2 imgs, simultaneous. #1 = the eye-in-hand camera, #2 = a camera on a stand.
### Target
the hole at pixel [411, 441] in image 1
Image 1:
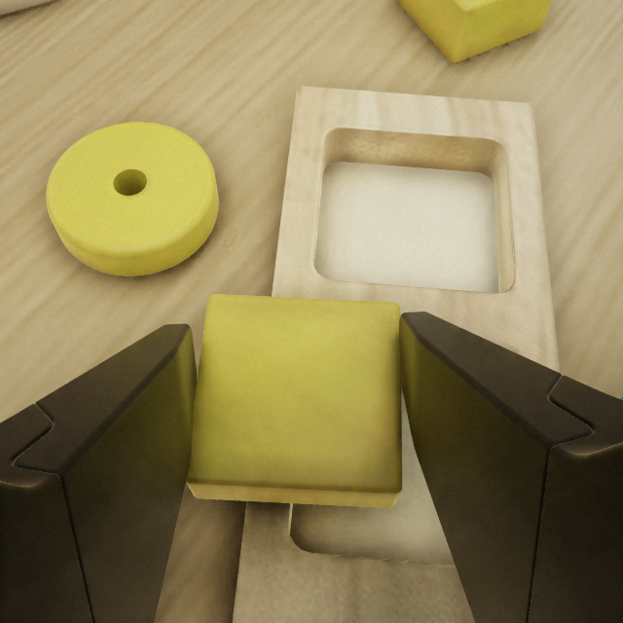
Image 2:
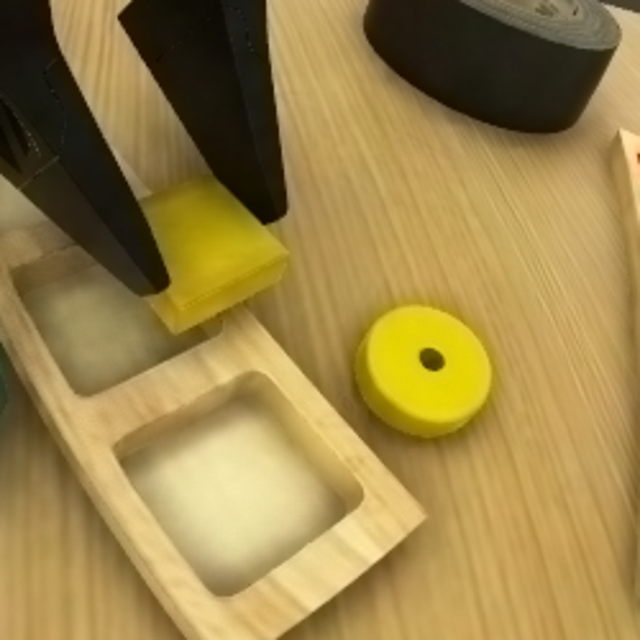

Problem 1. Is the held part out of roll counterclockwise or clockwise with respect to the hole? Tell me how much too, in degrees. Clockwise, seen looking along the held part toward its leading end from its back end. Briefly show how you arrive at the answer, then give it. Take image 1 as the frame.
Across its leading end, its midline runs from [204, 405] to [394, 414]
Matched to the hole, that would run from [205, 402] to [394, 417]
So it's rolled about 2° counterclockwise
So: Counterclockwise, 2 degrees

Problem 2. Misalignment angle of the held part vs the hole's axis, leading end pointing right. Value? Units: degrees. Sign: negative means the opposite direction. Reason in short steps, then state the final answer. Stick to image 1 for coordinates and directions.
Leading end at [299, 409]
10 mm back along its center line: [298, 386]
If it were straight, that would be at [299, 386]
The difference has a component of 0.8 px left
At about 6.45 px/mm, that's 0.8 / 6.45 = 0.1 mm
Its back end leans asin(0.1 / 10) = 1° that way, so its leading end points right
So: 1

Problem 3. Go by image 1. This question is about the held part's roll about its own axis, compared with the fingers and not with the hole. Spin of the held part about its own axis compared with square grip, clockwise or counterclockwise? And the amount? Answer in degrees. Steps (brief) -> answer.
Across its leading end, its midline runs from [204, 405] to [394, 414]
Square in the fingers, that would run from [204, 414] to [393, 404]
So it's rolled about 6° clockwise
So: Clockwise, 6 degrees

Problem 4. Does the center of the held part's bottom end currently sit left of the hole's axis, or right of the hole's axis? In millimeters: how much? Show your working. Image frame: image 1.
Leading end at [299, 409], hole at [411, 441]
Gap along the axis ≈ 5.8 mm
Pushed straight in, it lands at [299, 421]
Its miss has a component of 114.3 px left
Scale that way ≈ 5.81 px/mm
Offset = 114.3 / 5.81 = 19.7 mm
So: Left, 19.7 mm
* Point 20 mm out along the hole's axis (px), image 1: [431, 399]
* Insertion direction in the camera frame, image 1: [-0.02, 0.48, 0.88]
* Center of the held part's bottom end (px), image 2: [190, 262]
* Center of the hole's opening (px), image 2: [114, 300]
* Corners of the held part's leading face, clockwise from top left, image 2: [100, 242], [204, 200], [281, 281], [174, 338]
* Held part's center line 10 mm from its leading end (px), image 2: [196, 234]
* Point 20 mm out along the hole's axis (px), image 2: [117, 246]
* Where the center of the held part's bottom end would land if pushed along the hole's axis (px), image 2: [187, 276]

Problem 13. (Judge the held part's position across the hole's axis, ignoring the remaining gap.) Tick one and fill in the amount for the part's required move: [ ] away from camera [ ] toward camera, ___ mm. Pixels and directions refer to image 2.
Toward camera, 10.3 mm

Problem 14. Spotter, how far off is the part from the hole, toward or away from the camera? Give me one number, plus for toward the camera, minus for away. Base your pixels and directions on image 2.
-10.3 mm
